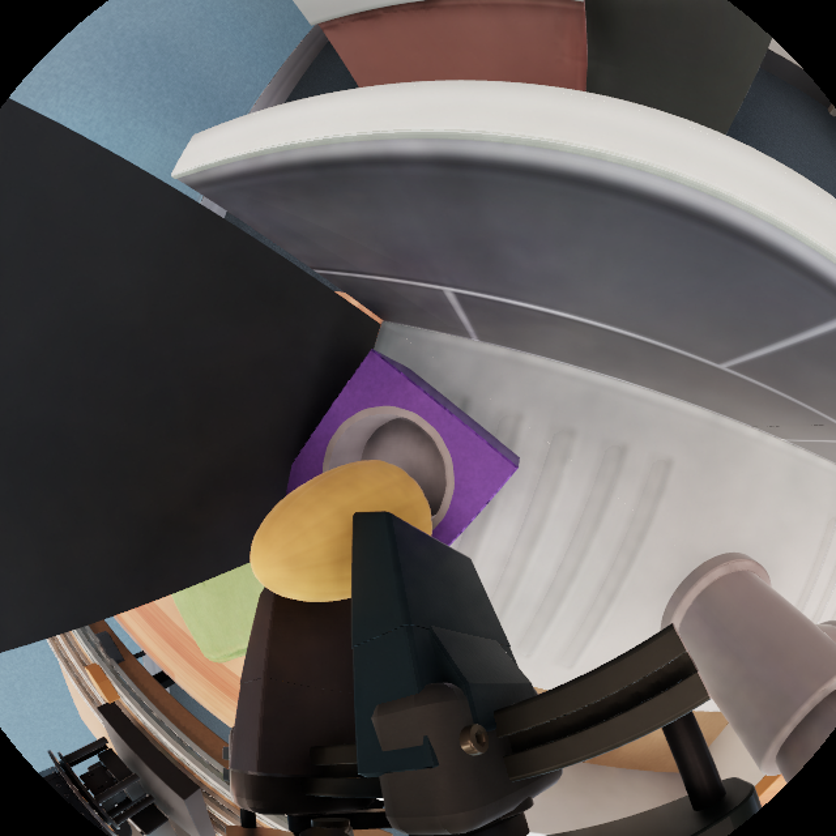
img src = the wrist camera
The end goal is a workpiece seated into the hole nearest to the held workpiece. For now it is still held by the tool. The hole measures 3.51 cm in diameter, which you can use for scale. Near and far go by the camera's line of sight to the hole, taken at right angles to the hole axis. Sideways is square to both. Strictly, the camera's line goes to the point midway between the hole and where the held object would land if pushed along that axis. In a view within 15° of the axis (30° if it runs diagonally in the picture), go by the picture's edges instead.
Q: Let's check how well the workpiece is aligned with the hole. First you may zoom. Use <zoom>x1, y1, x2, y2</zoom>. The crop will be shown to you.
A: <zoom>250, 340, 550, 640</zoom>
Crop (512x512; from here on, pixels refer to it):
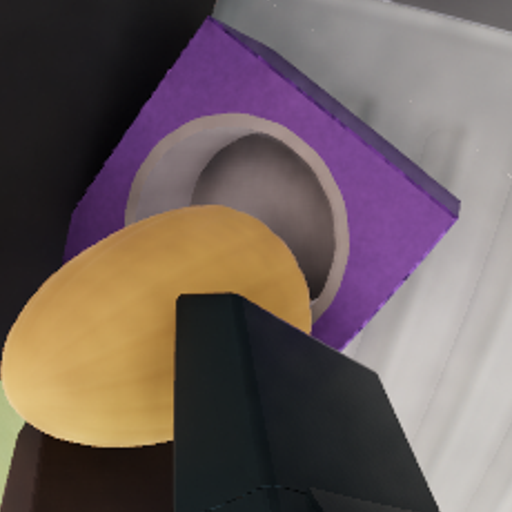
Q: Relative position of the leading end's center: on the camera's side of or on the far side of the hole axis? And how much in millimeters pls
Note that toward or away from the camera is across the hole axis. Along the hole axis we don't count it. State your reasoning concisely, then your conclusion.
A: Leading end at [214, 306], hole at [228, 235]
Gap along the axis ≈ 4.8 mm
Pushed straight in, it lands at [226, 300]
Its miss has a component of 29.5 px away from the camera
Scale that way ≈ 5.55 px/mm
Offset = 29.5 / 5.55 = 5.3 mm
Answer: Far side, 5.3 mm
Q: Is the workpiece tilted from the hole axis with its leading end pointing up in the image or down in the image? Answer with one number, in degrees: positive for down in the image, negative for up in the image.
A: 3
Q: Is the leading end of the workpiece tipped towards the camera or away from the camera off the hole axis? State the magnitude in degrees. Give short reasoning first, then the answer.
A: Leading end at [214, 306]
30 mm back along its center line: [94, 357]
If it were straight, that would be at [111, 363]
The difference has a component of 12.6 px away from the camera
At about 6.62 px/mm, that's 12.6 / 6.62 = 1.9 mm
Its rear end leans asin(1.9 / 30) = 4° that way, so its leading end points towards the camera
Answer: Towards, 4°
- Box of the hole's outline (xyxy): [135, 126, 335, 339]
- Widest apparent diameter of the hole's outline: 215 px
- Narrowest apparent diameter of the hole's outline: 197 px
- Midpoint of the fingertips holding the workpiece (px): [174, 374]
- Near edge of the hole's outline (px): [324, 189]
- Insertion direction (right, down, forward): [0.29, 0.03, 0.96]
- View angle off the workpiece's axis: 31°
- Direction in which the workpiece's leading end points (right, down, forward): [0.36, 0.05, 0.93]
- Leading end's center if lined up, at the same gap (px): [216, 238]
